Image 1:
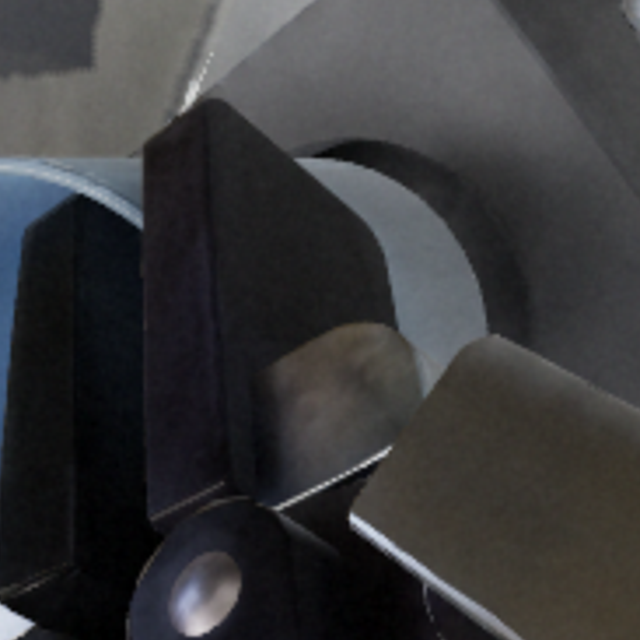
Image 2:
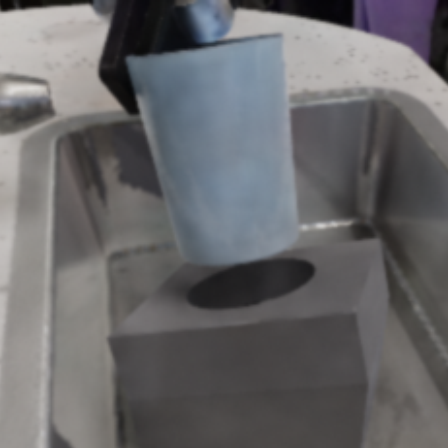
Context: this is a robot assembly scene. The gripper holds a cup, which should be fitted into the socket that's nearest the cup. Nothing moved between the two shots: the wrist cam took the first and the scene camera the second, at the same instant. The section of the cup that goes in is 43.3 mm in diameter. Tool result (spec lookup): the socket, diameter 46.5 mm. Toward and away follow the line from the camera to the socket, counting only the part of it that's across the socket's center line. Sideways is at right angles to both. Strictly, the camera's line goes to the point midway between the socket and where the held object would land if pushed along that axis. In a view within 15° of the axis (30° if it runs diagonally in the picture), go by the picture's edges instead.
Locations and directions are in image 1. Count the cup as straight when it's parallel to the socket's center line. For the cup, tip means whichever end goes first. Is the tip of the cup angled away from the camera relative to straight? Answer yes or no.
no
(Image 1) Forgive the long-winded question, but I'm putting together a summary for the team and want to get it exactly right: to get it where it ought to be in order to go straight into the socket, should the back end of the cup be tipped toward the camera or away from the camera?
Toward
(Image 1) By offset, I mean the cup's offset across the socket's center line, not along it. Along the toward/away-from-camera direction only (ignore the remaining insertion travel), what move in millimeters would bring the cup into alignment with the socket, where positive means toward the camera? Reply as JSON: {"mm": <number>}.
{"mm": -0.8}
